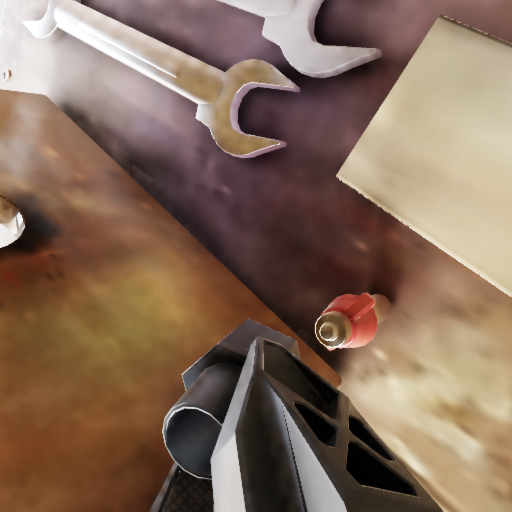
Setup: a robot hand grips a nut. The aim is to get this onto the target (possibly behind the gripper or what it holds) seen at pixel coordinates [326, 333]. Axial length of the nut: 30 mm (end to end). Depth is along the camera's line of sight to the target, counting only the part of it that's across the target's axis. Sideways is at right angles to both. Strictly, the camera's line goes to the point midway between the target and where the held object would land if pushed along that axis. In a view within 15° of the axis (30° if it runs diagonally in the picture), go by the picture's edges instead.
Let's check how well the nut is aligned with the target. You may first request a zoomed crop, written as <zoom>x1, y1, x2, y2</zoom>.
<zoom>180, 280, 390, 490</zoom>
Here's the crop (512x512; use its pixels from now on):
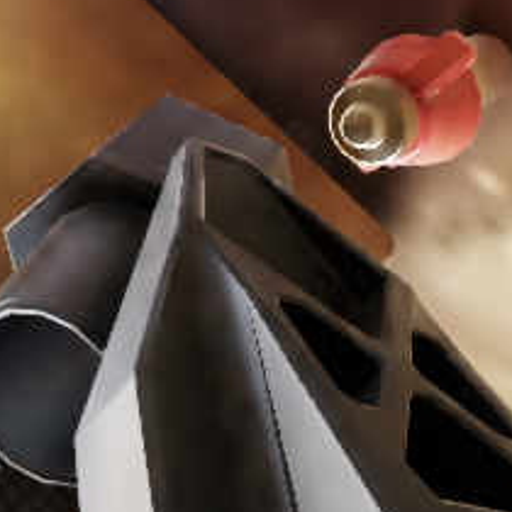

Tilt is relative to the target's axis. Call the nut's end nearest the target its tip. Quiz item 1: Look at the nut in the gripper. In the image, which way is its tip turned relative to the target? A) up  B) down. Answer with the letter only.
A

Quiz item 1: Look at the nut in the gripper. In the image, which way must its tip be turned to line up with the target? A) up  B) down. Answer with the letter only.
B

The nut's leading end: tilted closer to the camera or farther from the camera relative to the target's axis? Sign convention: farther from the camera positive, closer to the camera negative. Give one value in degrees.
5

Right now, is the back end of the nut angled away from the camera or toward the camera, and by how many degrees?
Toward the camera, 5 degrees

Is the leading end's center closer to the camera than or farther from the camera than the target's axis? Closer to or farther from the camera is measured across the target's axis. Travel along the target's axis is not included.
Farther
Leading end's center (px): [194, 212]
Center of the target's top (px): [356, 129]
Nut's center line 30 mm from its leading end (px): [41, 396]
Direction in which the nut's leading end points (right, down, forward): [0.37, -0.19, 0.91]
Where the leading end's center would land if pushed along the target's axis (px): [331, 143]
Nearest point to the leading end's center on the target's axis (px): [223, 195]
